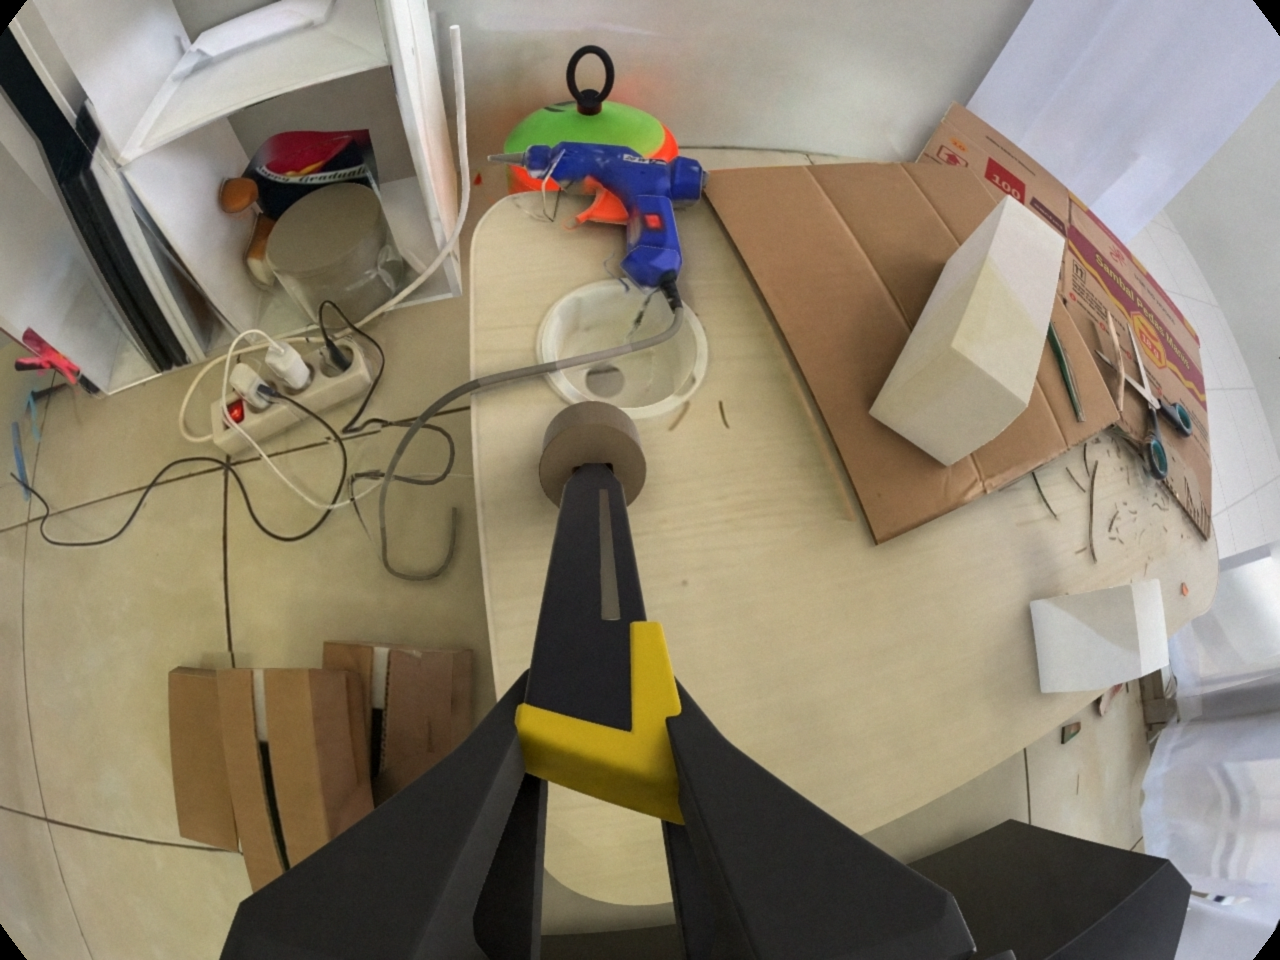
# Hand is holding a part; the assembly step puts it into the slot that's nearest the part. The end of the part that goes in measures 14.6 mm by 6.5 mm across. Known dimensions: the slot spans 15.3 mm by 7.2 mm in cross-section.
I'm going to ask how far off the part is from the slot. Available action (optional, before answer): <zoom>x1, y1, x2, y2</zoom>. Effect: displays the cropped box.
<zoom>490, 410, 660, 580</zoom>
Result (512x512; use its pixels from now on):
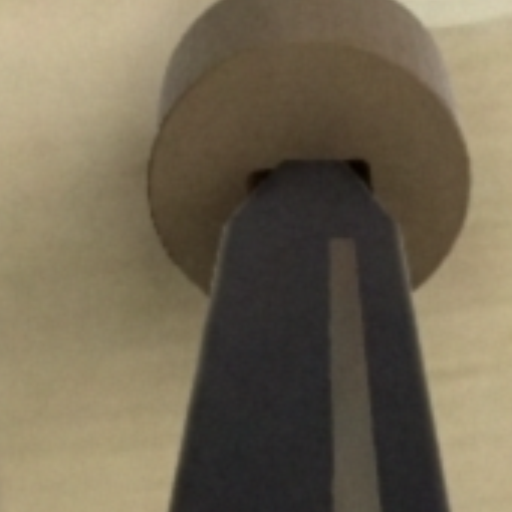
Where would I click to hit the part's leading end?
[312, 169]
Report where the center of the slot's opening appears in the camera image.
[309, 190]
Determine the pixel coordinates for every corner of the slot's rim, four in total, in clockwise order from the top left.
[243, 171], [369, 157], [374, 209], [251, 223]
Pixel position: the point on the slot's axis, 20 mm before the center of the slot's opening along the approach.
[313, 271]
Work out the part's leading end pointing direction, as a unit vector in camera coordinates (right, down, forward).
[-0.08, -0.37, 0.92]
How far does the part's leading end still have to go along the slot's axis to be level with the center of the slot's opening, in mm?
1.4 mm
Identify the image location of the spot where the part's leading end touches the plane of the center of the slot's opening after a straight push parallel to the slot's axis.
[312, 163]
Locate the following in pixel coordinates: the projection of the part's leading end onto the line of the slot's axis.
[309, 195]
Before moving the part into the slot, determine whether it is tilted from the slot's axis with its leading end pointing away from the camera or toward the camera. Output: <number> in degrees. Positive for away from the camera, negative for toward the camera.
5
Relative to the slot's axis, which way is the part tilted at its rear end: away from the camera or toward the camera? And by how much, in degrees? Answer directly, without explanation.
5 degrees toward
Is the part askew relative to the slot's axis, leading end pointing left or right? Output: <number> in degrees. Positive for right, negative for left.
1
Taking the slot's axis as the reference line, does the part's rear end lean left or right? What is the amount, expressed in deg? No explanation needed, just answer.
1 degree left
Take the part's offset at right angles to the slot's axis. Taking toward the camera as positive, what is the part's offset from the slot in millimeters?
3.6 mm
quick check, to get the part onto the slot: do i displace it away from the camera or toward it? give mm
away from the camera, 3.6 mm
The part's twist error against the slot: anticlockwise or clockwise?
The twist error is clockwise.
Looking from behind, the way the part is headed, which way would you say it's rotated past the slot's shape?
Clockwise.
